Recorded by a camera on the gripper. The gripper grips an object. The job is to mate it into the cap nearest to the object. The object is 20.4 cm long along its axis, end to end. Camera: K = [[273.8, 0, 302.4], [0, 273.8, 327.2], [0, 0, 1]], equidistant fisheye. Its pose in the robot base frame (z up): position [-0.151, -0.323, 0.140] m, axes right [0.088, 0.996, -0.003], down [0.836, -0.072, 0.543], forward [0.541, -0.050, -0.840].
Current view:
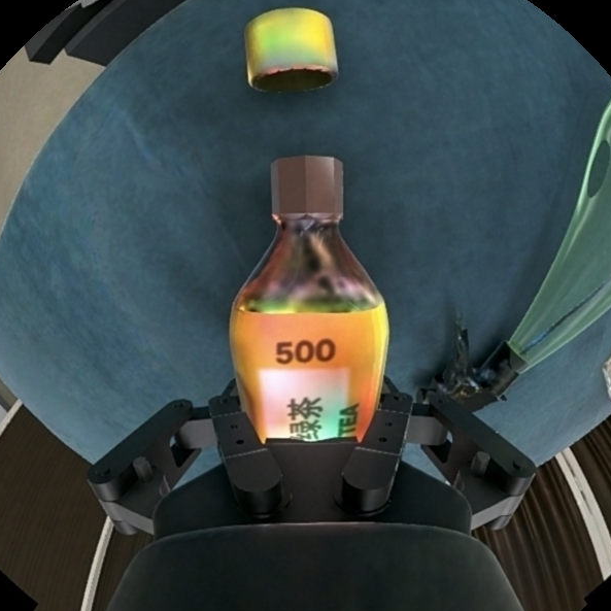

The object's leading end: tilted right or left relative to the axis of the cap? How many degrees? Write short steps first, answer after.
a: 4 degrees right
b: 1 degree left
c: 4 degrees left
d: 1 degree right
Leading end at (306, 162)
50 mm back along its center line: (308, 284)
If it were straight, that would be at (316, 278)
The difference has a component of 7.5 px left
At about 2.34 px/mm, that's 7.5 / 2.34 = 3.2 mm
Its rear end leans asin(3.2 / 50) = 4° that way, so its leading end points right
=> a
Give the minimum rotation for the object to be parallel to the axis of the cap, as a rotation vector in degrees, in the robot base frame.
[0, 9, 4]
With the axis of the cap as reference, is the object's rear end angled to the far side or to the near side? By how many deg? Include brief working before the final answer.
If it were straight, the object would be seen about 88° from end-on
It's seen about 79° from end-on
Its rear end leans 88 - 79 = 9° to the near side, so its leading end points to the far side
=> Near side, 9 degrees
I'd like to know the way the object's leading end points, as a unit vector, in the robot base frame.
[-0.99, 0.06, -0.15]
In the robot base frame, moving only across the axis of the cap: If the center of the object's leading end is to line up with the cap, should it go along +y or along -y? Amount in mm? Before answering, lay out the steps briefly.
Move right ≈ -1.6 mm, along [0.00, 1.00, 0.00]
Move to the far side ≈ -1.9 mm, along [0.00, 0.00, -1.00]
y: -1.6 × 1.0 + -1.9 × 0.0 = -1.6 mm
=> -y, 1.6 mm
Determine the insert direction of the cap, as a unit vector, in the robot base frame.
[-1.00, 0.00, 0.00]
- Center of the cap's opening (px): (294, 81)
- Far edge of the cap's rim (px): (295, 91)
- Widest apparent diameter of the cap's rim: 78 px
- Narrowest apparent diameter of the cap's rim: 22 px
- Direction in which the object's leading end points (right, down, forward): [-0.02, -0.91, -0.41]
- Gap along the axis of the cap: 34.0 mm
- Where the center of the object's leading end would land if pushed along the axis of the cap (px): (298, 82)
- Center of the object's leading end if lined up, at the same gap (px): (302, 162)
